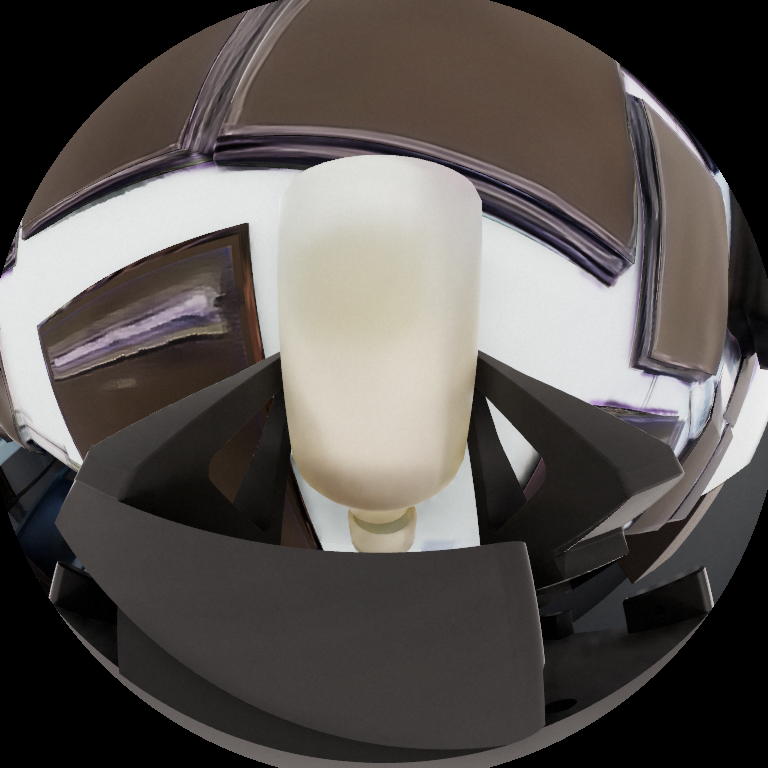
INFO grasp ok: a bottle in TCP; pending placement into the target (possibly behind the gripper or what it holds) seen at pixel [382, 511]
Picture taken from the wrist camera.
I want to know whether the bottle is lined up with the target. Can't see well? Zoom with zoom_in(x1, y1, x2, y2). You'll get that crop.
zoom_in(250, 280, 570, 600)
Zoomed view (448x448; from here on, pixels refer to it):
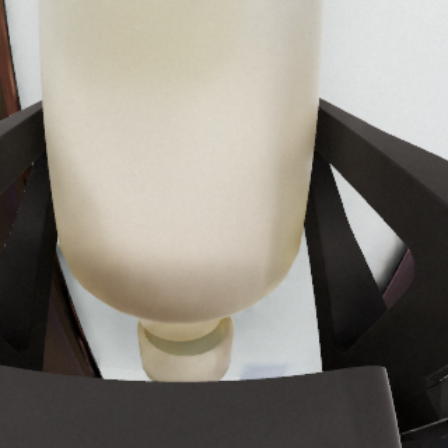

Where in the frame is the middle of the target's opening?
(185, 323)

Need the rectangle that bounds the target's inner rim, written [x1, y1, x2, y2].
[143, 295, 228, 356]

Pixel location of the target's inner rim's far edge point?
(185, 295)

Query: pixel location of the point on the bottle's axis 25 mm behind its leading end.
(179, 243)

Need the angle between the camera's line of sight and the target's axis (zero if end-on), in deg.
43

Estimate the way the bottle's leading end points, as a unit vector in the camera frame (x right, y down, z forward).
[-0.01, 0.94, 0.34]

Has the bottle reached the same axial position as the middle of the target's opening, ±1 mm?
no

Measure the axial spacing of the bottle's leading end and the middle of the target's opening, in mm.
6.0

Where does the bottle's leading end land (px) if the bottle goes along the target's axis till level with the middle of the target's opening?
(180, 323)
